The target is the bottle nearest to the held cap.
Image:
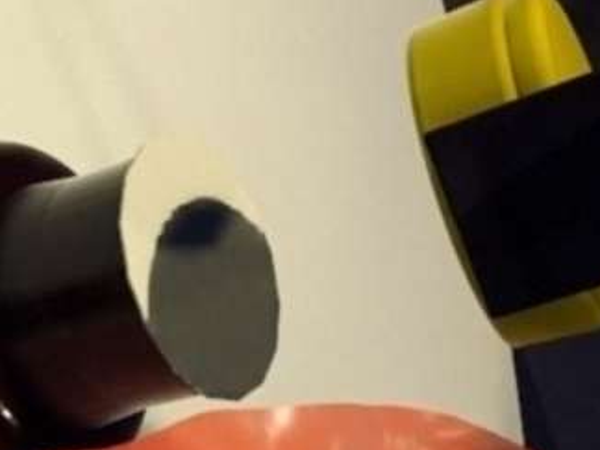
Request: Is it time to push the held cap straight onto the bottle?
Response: No. Tilt the held cap's rear end 12° toward the viewer, pivoting on its leading end. Then push it straight on.
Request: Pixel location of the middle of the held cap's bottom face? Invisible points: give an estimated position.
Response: [468, 186]
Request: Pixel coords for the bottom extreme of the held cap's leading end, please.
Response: [519, 346]
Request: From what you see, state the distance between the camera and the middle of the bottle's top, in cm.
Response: 26.0 cm
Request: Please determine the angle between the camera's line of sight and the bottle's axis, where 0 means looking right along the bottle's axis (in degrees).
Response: 60°
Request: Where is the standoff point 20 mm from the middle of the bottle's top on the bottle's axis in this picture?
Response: [340, 225]
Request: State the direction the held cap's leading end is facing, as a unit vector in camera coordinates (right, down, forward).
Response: [-0.85, 0.28, 0.45]
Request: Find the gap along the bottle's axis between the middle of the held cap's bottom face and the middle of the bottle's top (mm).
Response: 37.1 mm
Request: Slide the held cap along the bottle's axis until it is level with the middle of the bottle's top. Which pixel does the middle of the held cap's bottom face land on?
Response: [205, 262]
